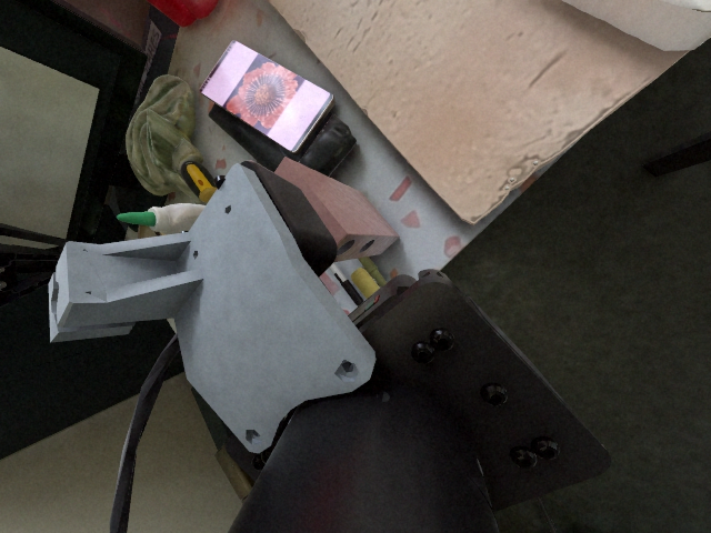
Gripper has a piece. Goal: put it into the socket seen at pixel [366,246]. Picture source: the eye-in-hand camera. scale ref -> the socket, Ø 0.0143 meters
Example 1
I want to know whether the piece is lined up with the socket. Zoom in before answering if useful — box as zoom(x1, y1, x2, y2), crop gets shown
zoom(300, 200, 420, 320)
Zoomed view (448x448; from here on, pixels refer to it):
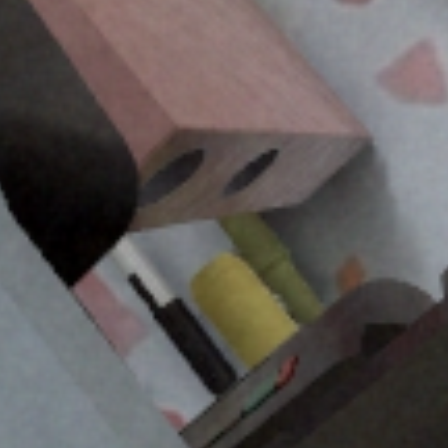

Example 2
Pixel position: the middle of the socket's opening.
(250, 173)

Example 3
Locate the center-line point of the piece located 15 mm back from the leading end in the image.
(256, 327)

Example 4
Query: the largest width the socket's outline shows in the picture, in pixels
72 px

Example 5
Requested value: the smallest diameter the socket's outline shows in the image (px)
17 px

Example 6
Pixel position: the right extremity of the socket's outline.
(278, 150)

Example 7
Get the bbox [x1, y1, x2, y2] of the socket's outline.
[221, 149, 278, 196]

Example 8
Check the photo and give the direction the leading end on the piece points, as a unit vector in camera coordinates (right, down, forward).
[-0.62, -0.76, 0.21]

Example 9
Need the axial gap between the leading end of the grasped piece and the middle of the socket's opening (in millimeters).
9.8 mm

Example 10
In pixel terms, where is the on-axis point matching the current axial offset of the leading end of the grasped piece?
(281, 210)

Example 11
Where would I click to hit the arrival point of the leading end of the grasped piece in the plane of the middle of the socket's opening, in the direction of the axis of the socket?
(178, 230)

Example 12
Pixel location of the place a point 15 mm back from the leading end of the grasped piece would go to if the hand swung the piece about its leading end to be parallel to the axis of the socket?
(255, 328)

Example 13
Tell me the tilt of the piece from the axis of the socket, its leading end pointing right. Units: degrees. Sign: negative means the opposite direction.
-1

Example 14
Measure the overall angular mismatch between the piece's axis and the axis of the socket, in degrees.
1°
